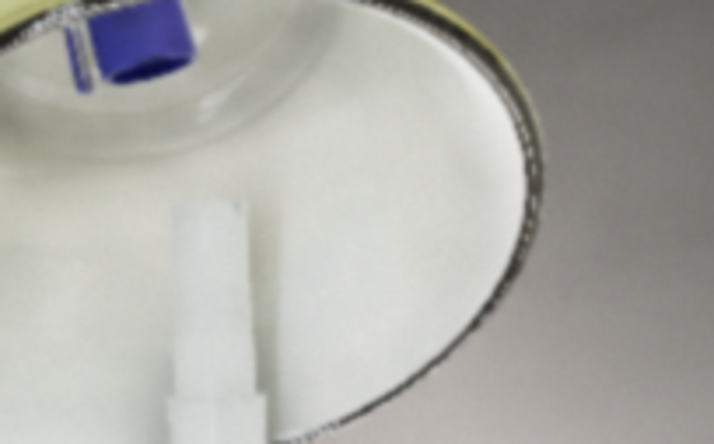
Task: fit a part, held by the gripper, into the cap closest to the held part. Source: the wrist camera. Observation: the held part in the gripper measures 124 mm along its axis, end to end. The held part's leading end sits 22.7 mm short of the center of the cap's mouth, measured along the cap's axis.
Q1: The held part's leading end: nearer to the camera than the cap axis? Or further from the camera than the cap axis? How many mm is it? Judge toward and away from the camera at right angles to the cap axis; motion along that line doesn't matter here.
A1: Unclear from this view: somewhere between 9.0 mm nearer and 3.0 mm further. I'd look again from closer, or from another side.

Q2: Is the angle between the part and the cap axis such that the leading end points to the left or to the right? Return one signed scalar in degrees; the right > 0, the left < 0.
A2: +12

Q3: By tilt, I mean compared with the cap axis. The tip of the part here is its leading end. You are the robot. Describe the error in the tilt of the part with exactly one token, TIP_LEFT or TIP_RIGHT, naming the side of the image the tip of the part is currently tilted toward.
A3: TIP_RIGHT
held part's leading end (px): x=207, y=204
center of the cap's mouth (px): x=150, y=70
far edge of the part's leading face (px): x=208, y=207
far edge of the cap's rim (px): x=153, y=78
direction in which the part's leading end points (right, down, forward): [-0.04, -1.00, 0.02]
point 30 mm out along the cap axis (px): x=200, y=254
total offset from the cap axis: 3.2 mm
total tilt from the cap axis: 12°
